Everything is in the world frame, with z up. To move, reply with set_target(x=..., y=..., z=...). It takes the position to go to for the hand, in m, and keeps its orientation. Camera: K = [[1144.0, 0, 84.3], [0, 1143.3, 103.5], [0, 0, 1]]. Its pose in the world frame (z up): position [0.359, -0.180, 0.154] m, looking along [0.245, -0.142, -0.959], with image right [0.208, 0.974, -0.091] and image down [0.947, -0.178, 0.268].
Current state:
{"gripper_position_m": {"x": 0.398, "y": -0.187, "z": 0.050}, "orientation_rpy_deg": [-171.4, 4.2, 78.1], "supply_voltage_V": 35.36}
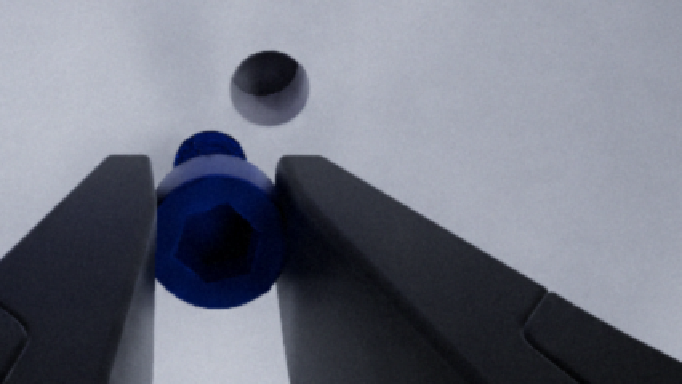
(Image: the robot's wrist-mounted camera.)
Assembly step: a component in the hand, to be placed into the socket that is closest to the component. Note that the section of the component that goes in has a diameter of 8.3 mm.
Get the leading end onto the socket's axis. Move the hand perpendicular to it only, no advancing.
set_target(x=0.393, y=-0.179, z=0.050)
